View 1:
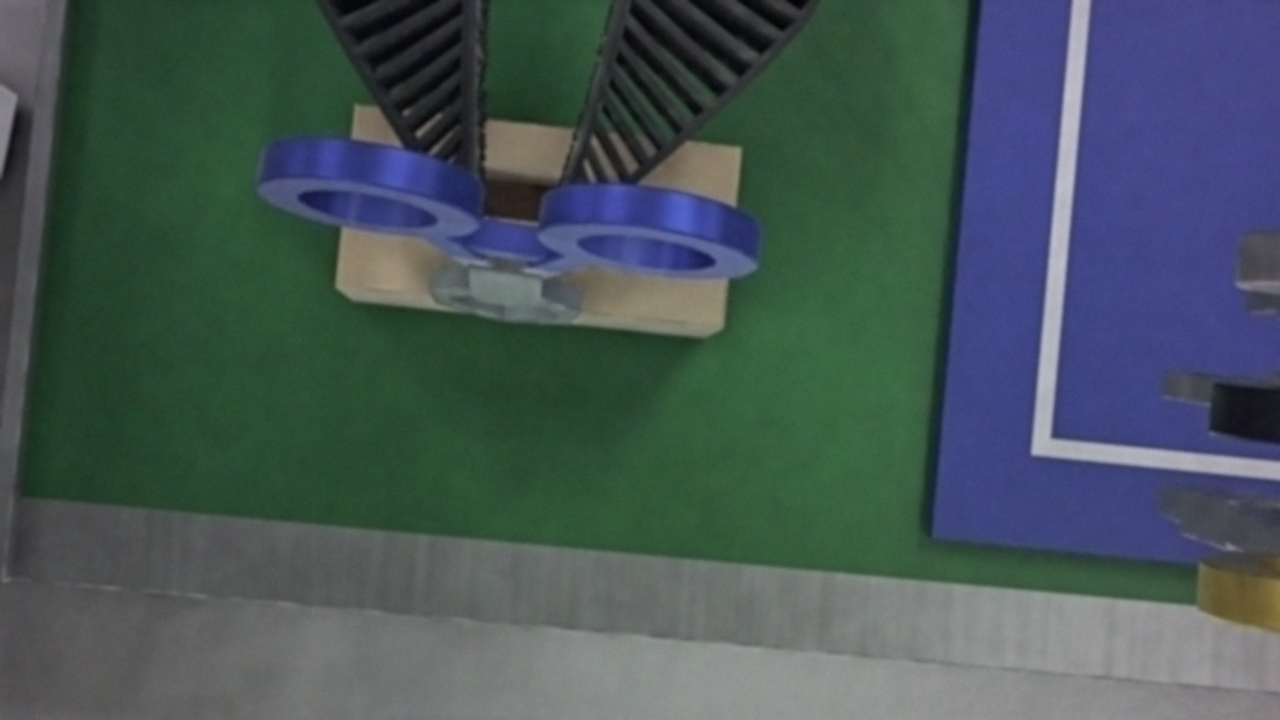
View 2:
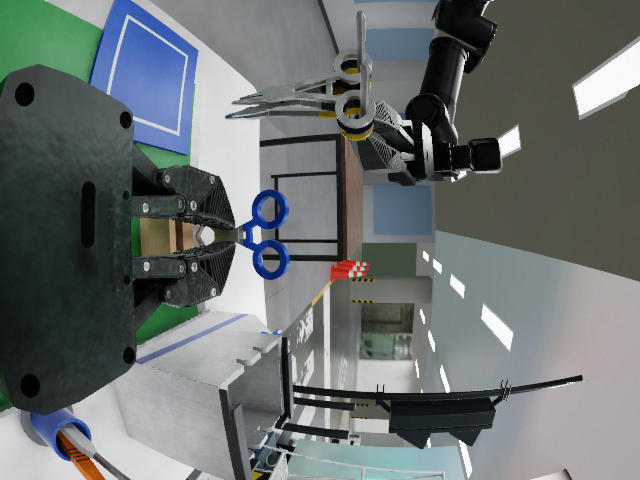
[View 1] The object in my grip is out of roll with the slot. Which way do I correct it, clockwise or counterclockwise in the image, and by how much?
Counterclockwise, by 2.7°.
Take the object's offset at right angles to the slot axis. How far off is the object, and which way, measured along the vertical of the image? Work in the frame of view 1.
18.0 mm toward the bottom
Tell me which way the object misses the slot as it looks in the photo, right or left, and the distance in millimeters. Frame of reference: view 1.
Left, 5.2 millimeters
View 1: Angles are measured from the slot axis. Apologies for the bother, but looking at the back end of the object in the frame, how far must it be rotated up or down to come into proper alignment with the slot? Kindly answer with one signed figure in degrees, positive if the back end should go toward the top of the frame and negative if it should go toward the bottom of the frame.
-6.4°
